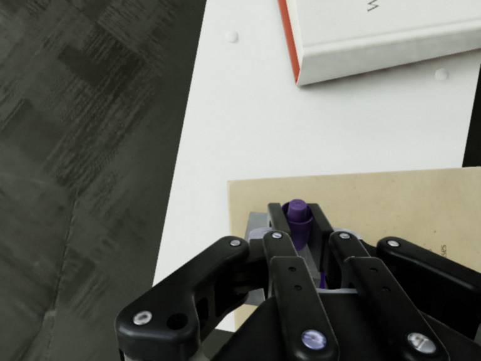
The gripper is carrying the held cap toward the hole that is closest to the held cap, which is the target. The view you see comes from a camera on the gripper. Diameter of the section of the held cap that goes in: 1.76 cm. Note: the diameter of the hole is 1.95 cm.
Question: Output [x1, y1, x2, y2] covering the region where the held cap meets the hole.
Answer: [210, 180, 330, 300]
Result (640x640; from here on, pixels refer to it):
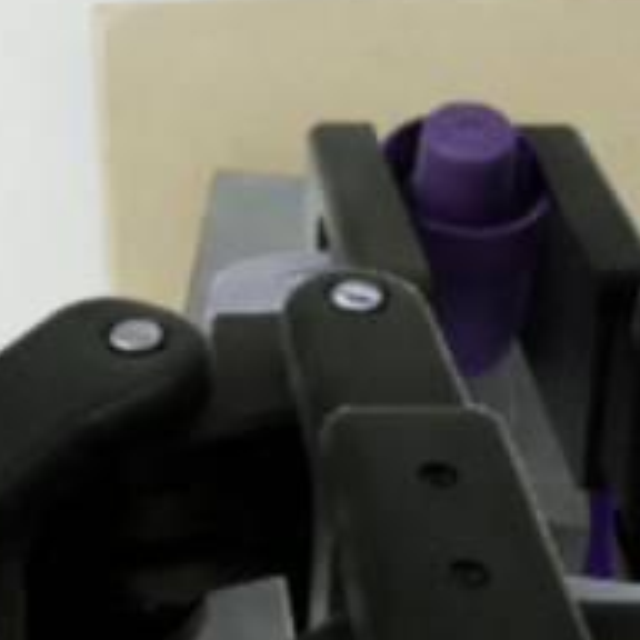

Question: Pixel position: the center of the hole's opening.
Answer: (429, 395)

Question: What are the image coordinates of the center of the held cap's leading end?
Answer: (442, 324)

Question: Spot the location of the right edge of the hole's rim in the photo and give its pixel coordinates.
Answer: (516, 411)

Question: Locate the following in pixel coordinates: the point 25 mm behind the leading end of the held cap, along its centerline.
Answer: (466, 157)

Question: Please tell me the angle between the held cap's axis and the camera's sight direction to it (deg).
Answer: 41.8 degrees

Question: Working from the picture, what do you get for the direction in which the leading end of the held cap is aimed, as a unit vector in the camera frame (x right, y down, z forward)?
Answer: [0.01, 0.80, 0.60]

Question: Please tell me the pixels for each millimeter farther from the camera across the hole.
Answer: 6.5

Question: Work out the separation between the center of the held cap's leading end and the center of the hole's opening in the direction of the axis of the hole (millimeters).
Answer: 11 mm

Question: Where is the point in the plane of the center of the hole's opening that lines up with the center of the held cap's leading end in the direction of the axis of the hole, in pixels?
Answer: (432, 393)

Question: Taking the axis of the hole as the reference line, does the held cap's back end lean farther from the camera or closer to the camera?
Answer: Closer
